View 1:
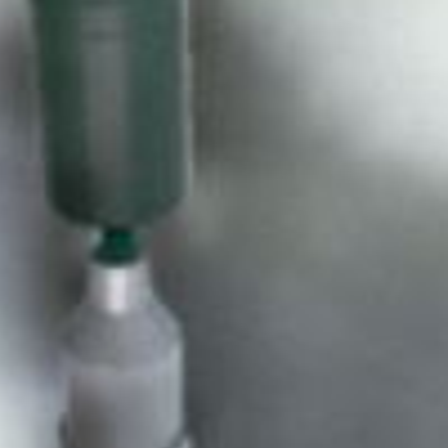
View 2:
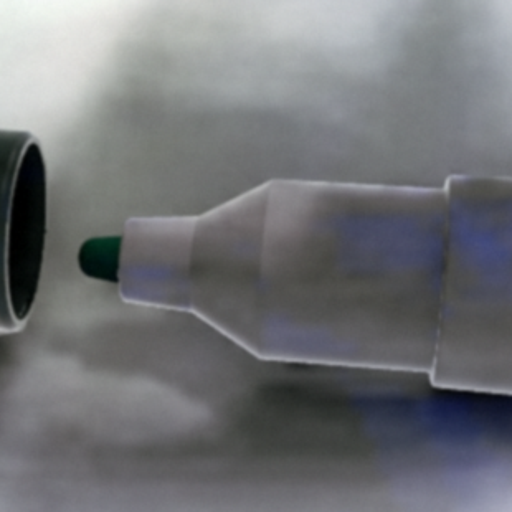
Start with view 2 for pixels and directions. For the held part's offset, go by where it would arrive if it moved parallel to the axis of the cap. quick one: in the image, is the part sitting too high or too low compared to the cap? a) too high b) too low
b

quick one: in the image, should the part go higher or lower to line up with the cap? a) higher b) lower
a
